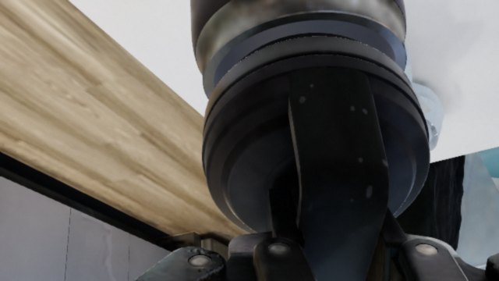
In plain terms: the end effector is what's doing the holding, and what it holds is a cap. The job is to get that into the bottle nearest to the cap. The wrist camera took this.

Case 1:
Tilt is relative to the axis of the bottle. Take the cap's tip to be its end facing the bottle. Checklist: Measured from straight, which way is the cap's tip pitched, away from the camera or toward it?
The tip is pitched 21° away from the camera.
